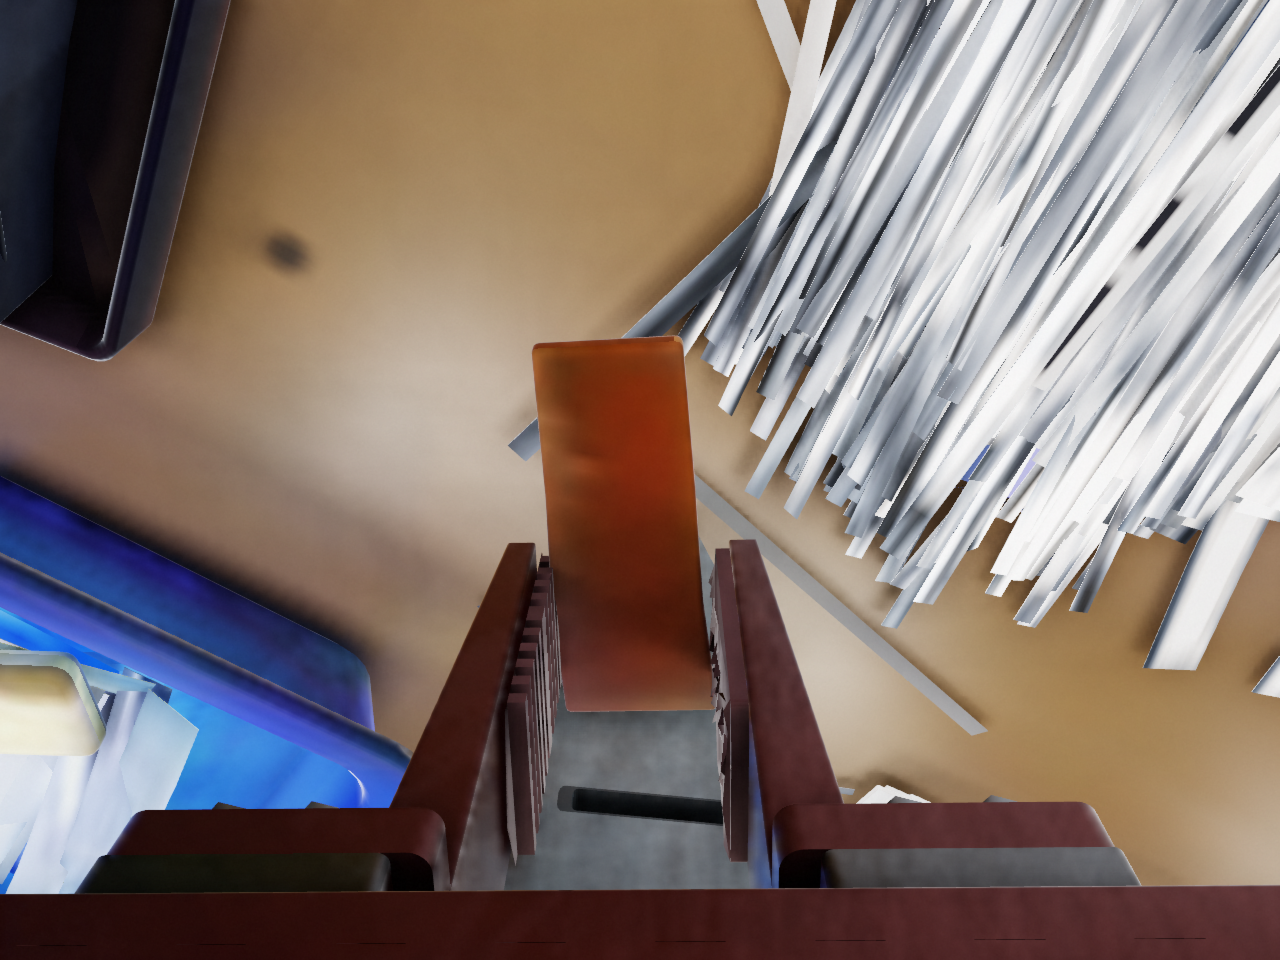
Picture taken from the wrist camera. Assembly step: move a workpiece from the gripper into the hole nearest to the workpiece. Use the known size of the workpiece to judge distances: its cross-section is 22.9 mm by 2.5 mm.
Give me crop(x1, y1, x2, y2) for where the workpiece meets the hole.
crop(280, 290, 930, 940)
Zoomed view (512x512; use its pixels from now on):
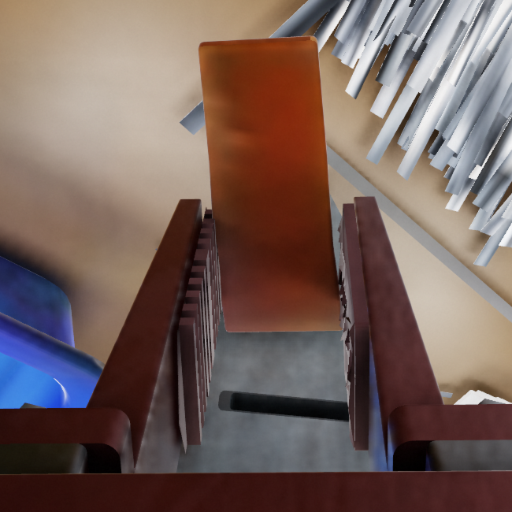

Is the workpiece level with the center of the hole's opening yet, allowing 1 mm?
No

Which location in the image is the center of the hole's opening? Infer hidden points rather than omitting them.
[292, 406]

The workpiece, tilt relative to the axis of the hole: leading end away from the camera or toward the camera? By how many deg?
0°

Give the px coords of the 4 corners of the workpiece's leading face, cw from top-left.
[226, 324], [344, 322], [344, 332], [225, 334]

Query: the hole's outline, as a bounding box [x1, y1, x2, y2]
[228, 392, 356, 421]

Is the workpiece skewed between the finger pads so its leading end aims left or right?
Right

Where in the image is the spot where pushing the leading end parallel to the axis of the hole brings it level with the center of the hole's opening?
[281, 367]

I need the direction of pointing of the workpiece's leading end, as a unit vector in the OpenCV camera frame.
[0.07, 0.79, 0.62]

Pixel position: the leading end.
[284, 328]

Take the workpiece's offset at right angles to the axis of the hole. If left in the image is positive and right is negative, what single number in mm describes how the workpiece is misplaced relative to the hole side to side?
+3 mm

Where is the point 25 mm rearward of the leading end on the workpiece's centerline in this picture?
[275, 233]

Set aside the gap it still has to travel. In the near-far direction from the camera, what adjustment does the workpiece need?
Move it nearer the camera.

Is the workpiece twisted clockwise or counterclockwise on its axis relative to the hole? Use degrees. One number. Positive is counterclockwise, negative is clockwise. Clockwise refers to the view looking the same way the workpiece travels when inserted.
2

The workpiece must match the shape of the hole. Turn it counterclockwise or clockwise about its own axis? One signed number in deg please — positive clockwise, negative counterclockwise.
2
